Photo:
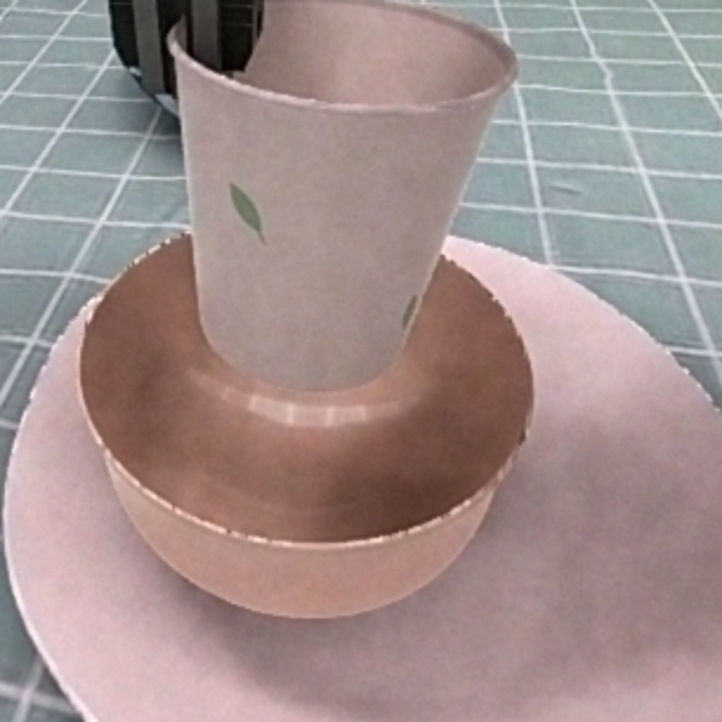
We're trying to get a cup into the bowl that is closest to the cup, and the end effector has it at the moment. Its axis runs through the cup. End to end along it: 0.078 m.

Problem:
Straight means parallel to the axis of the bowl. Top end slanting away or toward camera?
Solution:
away
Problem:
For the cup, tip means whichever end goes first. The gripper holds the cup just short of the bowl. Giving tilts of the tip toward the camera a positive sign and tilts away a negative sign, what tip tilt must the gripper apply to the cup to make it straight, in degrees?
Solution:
-5°
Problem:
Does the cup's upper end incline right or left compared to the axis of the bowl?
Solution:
right
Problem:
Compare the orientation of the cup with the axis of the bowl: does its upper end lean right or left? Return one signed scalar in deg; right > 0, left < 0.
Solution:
5
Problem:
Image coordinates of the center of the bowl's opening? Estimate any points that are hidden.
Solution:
(295, 343)
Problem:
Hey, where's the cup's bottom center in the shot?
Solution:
(299, 326)
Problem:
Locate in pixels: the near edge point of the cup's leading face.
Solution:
(299, 396)
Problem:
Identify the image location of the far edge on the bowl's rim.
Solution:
(298, 215)
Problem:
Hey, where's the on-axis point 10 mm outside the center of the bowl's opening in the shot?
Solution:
(296, 315)
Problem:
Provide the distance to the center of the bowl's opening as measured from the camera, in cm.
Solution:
22.8 cm
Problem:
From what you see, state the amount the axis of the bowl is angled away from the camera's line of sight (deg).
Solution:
45
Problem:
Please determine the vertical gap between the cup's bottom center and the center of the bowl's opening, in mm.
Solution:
7
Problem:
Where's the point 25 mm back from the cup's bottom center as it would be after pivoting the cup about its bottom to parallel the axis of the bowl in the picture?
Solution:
(301, 250)
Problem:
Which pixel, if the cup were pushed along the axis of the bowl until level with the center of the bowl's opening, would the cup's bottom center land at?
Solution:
(299, 346)
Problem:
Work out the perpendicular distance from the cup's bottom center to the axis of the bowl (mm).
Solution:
1
